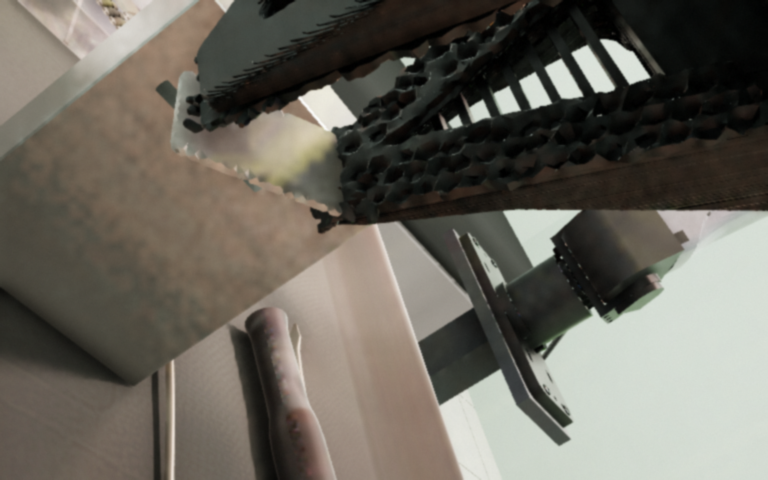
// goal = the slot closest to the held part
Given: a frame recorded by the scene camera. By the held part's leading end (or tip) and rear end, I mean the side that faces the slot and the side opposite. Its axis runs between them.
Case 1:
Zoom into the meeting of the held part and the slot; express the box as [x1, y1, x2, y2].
[110, 0, 480, 370]
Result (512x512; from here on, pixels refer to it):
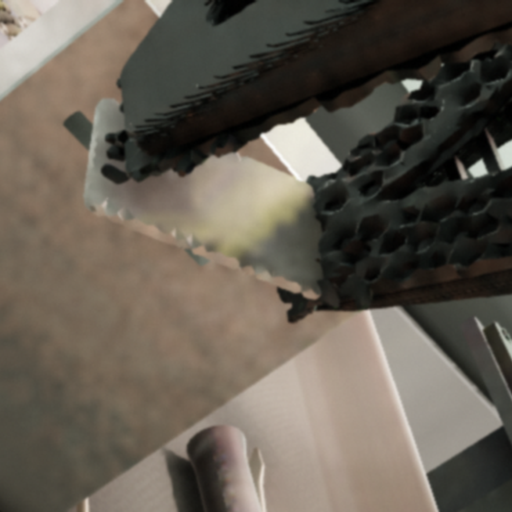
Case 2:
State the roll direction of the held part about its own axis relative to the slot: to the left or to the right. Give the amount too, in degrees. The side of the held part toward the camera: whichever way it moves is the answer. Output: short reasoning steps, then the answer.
Across its leading end, its midline runs from (98, 95) to (314, 189)
Matched to the slot, that would run from (128, 64) to (285, 214)
So it's rolled about 22° to the left
=> Left, 22 deg
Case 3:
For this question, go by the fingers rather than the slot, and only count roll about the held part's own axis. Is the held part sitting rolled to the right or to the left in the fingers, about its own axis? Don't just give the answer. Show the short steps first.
Across its leading end, its midline runs from (98, 95) to (314, 189)
Square in the fingers, that would run from (132, 61) to (281, 217)
So it's rolled about 25° to the left
=> Left
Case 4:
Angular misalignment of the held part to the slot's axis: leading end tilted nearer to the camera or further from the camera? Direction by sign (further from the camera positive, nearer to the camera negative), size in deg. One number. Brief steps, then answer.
If it were straight, the held part would be seen about 23° from end-on
It's seen about 39° from end-on
Its rear end leans 39 - 23 = 16° further from the camera, so its leading end points nearer to the camera
=> -16
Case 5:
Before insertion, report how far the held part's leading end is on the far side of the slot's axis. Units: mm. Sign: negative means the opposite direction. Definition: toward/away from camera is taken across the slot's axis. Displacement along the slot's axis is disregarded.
-22.4
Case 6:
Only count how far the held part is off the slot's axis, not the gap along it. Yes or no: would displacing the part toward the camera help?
No
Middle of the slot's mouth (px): (142, 192)
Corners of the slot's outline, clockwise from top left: (60, 122), (78, 108), (217, 255), (201, 267)
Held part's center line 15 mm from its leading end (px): (214, 228)
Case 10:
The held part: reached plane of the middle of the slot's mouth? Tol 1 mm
No
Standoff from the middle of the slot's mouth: 32.1 mm
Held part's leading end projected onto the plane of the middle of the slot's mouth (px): (211, 59)
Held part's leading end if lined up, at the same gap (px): (130, 296)
